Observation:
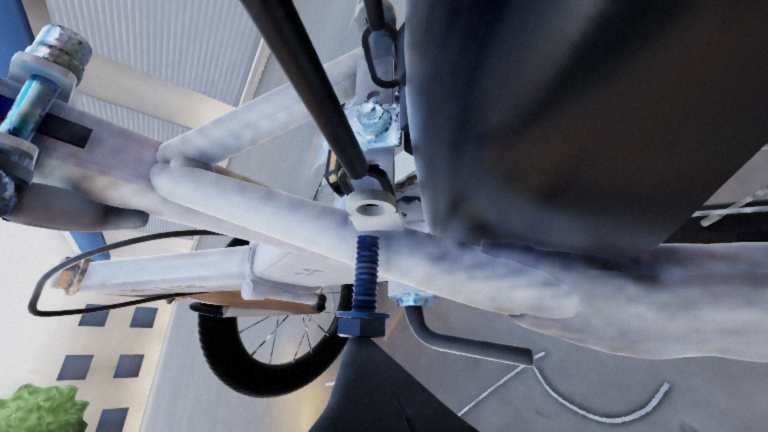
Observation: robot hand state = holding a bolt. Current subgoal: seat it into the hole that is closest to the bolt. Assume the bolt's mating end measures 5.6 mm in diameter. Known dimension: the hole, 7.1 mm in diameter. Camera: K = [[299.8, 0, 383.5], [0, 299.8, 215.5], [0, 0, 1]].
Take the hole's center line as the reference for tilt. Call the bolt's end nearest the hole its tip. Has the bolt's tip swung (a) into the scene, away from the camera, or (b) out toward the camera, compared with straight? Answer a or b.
b
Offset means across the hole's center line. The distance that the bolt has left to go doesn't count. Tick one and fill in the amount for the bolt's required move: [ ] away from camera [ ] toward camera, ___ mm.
Toward camera, 2.3 mm
